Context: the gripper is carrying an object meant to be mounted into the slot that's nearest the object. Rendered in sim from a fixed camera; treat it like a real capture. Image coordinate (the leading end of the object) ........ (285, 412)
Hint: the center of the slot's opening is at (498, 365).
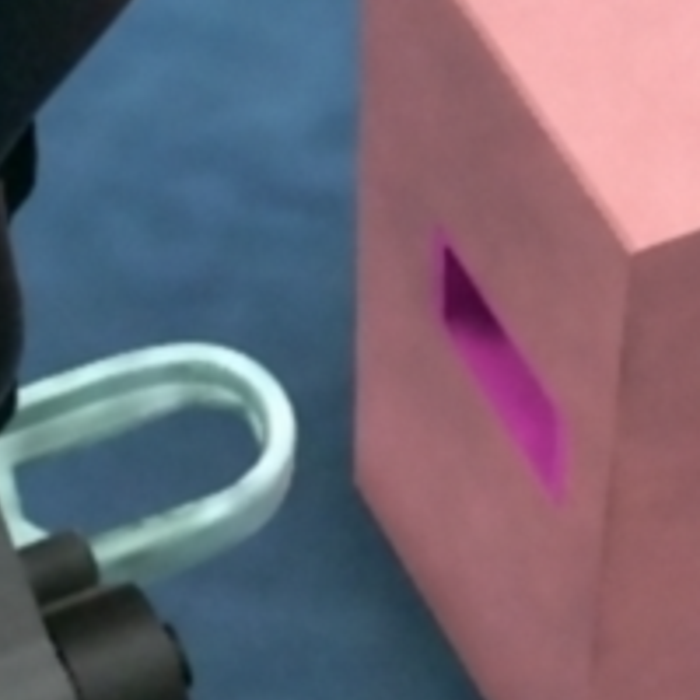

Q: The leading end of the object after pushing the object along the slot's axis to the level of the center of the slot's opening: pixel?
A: (473, 345)

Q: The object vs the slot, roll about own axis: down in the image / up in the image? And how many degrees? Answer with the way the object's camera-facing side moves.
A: down, 12°

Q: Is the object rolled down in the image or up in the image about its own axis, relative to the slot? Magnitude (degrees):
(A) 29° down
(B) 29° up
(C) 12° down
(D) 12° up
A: C

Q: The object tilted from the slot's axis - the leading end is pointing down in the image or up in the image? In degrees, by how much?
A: up, 1°

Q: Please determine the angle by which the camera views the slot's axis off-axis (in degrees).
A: 72°

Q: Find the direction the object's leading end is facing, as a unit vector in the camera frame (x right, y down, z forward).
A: [0.89, -0.36, 0.27]

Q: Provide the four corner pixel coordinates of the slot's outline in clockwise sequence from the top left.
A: (445, 240), (558, 414), (552, 492), (442, 319)

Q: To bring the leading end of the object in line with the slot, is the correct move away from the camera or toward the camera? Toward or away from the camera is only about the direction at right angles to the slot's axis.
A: toward

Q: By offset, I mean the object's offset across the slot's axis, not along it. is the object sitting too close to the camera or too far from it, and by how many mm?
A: too far from the camera, 5.4 mm

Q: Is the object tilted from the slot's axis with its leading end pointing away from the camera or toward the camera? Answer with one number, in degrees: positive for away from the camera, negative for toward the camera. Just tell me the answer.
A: -1

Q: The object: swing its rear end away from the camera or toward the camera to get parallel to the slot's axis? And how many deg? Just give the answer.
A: toward, 1°

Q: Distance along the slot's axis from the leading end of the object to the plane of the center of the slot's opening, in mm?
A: 21.0 mm
